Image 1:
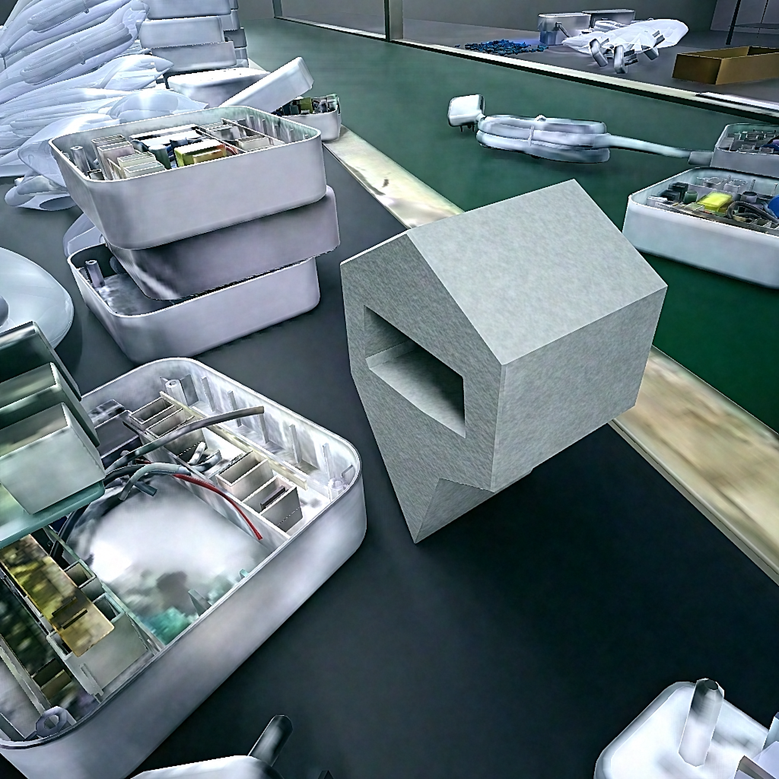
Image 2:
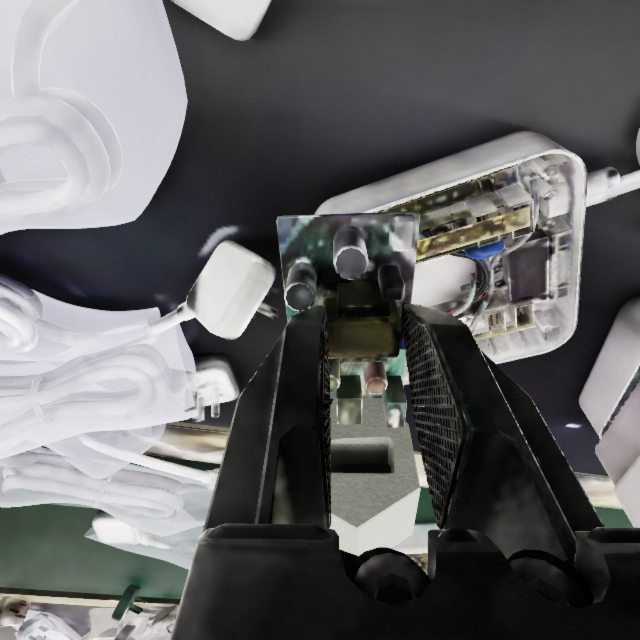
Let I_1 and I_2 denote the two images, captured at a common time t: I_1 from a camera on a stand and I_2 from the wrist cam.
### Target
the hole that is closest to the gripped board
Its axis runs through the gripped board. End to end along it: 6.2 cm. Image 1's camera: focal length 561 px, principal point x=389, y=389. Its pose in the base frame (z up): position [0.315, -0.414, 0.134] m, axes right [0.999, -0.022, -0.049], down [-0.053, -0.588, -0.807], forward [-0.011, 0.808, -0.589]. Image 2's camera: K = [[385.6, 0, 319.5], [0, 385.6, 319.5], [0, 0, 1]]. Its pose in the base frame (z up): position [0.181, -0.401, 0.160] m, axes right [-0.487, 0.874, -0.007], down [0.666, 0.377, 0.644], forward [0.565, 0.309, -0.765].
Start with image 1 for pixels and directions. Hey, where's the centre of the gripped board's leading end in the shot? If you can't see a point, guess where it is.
x=75, y=399

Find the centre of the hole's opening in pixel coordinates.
x=409, y=369

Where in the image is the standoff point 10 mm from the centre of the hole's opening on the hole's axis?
x=373, y=386

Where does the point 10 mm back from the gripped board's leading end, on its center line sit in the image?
x=6, y=430

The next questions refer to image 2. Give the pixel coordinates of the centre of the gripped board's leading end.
x=349, y=411

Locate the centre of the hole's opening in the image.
x=352, y=455

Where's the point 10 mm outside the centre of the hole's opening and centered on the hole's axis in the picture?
x=352, y=443

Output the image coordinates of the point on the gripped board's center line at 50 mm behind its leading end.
x=349, y=269

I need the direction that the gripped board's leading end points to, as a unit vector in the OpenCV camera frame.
[0.04, 0.84, 0.55]

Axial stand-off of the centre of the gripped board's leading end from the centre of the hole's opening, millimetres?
64 mm

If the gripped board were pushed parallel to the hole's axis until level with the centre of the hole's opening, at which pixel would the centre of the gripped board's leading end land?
x=354, y=503

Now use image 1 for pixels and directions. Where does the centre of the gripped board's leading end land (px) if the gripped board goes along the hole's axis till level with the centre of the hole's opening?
x=408, y=280

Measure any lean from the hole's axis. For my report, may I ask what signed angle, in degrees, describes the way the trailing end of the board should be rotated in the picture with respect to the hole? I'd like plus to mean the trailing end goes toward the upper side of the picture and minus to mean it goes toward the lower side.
+4°

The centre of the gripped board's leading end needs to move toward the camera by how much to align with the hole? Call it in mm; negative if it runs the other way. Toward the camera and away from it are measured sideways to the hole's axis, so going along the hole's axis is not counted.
-14
